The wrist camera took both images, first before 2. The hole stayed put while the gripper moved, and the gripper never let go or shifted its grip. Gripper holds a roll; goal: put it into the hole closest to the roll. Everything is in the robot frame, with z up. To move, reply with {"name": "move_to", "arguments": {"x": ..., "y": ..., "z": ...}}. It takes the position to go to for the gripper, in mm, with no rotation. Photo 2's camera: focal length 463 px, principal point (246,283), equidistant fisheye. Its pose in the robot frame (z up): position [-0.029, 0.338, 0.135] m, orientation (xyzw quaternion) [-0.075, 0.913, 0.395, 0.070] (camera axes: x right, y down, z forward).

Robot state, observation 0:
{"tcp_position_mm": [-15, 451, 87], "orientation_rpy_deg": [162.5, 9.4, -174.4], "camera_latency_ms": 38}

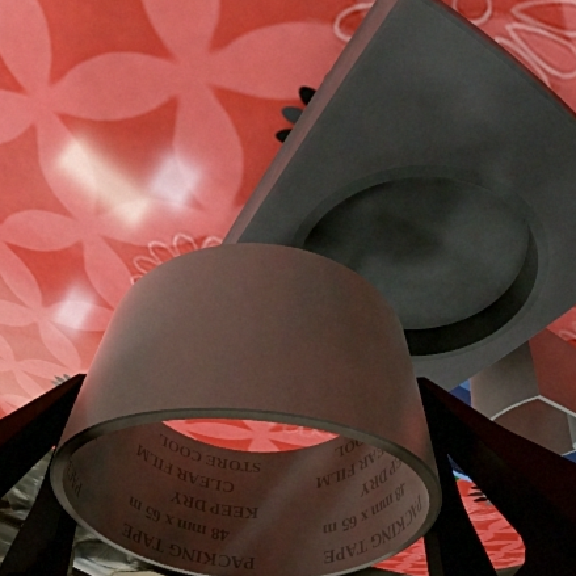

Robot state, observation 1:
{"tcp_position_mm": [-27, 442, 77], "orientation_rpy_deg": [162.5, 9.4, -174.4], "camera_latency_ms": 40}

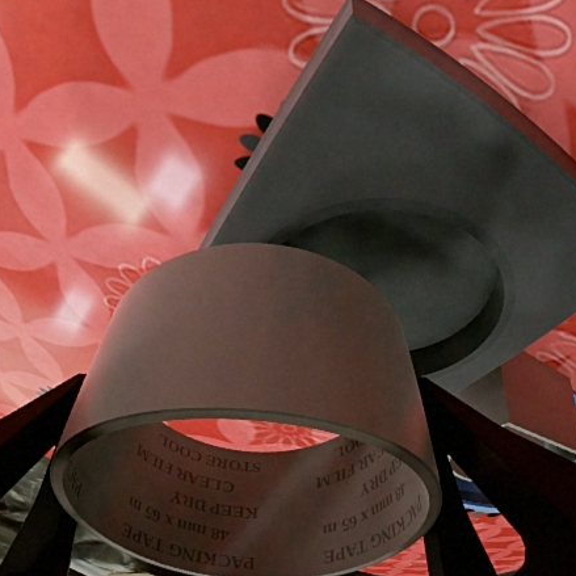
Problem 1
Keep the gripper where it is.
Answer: {"name": "move_to", "arguments": {"x": -27, "y": 442, "z": 77}}

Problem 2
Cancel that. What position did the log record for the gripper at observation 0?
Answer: [-15, 451, 87]

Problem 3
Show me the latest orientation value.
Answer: [162.5, 9.4, -174.4]
